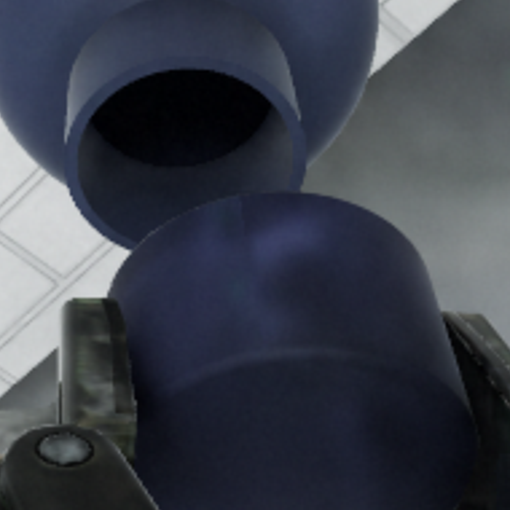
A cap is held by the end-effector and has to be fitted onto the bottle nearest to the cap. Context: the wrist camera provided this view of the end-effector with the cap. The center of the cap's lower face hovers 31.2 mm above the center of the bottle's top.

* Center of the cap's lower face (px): (264, 310)
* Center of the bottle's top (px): (184, 164)
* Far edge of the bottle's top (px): (196, 261)
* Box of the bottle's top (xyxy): [65, 57, 306, 260]
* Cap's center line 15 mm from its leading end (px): (278, 396)
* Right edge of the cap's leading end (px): (430, 292)
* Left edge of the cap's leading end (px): (104, 327)
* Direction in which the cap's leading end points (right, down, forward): [0.04, -0.65, 0.76]
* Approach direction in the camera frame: [0.08, -0.55, 0.83]
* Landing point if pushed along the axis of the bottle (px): (245, 183)
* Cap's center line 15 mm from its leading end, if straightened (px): (275, 386)
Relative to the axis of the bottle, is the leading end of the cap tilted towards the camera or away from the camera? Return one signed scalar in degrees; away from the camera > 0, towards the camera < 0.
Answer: -6.9
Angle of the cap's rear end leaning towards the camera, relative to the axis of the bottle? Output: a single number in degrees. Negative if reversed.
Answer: -6.9
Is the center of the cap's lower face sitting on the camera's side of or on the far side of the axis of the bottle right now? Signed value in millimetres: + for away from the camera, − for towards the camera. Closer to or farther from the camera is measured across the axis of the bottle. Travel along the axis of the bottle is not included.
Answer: 4.7
